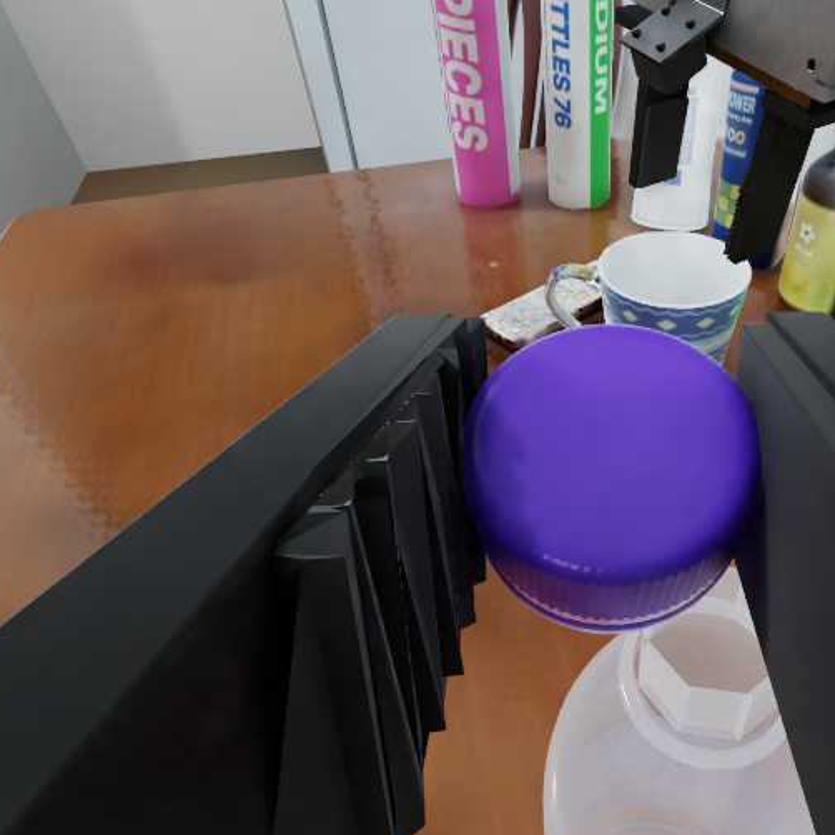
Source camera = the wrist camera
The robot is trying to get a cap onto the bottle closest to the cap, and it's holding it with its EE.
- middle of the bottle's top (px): (718, 626)
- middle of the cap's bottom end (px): (609, 507)
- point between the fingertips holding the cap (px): (609, 433)
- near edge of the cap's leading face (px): (583, 633)
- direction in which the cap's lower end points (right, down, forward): [0.00, 0.55, 0.84]
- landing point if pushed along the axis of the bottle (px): (605, 653)
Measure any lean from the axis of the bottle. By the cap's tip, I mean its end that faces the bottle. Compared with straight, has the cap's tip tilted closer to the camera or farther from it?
Farther from the camera.
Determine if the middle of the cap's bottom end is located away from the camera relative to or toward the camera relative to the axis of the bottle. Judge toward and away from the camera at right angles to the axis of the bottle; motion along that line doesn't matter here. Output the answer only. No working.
toward
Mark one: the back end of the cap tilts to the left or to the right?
right
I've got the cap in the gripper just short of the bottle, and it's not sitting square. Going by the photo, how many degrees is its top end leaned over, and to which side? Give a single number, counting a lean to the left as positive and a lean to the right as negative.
-2°
